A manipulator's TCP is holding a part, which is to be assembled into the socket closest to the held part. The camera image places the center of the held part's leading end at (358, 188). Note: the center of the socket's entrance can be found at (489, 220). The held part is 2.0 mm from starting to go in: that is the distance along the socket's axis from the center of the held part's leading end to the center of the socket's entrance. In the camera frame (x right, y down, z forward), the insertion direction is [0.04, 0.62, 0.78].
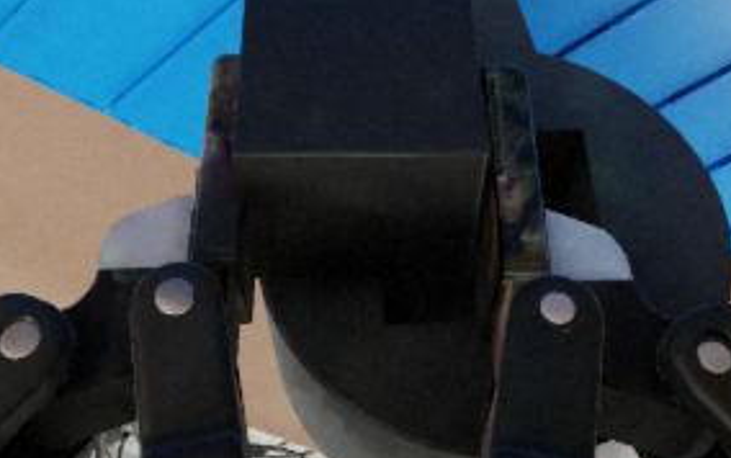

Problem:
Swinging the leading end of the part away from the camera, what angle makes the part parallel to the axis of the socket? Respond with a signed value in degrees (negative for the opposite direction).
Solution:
0
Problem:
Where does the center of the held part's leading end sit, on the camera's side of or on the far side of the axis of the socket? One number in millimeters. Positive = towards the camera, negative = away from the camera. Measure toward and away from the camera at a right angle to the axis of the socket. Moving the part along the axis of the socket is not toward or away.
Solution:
-3.9
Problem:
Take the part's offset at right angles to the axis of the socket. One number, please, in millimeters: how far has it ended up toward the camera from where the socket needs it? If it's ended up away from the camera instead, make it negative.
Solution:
-3.9 mm
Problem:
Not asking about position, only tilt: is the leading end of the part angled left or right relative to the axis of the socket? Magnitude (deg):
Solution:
2° left
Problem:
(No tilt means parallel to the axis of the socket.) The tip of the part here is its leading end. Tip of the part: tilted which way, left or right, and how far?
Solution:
2° to the left
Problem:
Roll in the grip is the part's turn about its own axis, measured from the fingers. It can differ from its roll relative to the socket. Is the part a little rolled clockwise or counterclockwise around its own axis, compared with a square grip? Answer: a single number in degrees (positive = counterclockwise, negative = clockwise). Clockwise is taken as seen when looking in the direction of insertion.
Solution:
1
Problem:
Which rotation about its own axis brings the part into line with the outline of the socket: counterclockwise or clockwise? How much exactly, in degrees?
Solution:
0°
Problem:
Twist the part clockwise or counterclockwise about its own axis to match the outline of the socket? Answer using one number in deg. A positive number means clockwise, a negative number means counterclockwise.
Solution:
0
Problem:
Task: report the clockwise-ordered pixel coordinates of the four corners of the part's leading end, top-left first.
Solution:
(262, 110), (452, 108), (467, 278), (252, 280)
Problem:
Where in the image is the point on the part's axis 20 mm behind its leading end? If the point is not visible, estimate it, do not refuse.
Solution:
(358, 119)
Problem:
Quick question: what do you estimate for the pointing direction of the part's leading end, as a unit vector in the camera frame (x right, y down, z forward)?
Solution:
[0.01, 0.63, 0.78]
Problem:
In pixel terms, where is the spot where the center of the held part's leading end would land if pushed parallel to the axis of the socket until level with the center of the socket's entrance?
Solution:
(359, 195)
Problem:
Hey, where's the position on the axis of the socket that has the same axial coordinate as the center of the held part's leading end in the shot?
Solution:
(490, 214)
